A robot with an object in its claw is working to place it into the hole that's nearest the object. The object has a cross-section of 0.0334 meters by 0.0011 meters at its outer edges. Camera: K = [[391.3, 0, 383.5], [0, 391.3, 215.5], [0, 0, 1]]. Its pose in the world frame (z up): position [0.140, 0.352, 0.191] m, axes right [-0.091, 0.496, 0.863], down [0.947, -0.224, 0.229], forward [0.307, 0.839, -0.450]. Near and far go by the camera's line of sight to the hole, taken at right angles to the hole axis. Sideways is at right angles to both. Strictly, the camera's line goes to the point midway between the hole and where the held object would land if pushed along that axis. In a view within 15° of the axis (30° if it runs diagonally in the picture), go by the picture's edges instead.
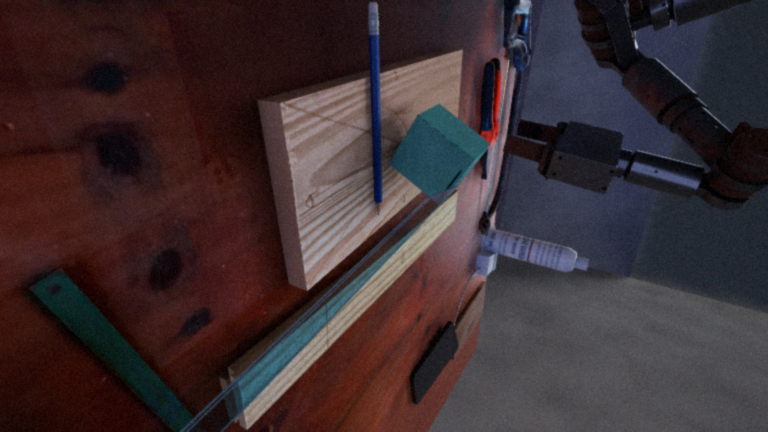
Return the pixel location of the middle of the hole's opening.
(450, 184)
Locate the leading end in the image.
(442, 191)
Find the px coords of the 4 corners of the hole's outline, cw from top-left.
(460, 169), (462, 171), (441, 198), (439, 196)
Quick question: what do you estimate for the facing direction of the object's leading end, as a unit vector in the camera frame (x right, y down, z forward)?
[0.50, -0.43, 0.75]
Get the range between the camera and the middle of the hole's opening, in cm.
34.6 cm
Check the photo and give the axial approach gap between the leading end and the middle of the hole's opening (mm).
13.8
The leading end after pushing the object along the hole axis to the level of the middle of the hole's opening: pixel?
(449, 185)
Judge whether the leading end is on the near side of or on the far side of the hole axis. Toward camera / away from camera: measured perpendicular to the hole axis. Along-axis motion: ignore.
far side
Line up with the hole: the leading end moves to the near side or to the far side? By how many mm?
2.0 mm to the near side
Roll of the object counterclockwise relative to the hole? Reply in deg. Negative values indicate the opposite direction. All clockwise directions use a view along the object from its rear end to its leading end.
-26
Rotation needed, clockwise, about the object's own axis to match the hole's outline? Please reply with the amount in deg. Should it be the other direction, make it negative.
-26
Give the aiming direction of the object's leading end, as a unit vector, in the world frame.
[-0.22, 0.97, 0.00]
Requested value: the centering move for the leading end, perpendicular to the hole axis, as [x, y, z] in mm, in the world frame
[-1.4, -0.3, 1.4]
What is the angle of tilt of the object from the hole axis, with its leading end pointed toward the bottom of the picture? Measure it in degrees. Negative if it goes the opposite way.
0
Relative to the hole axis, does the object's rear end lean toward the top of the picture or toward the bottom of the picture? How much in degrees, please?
0 degrees
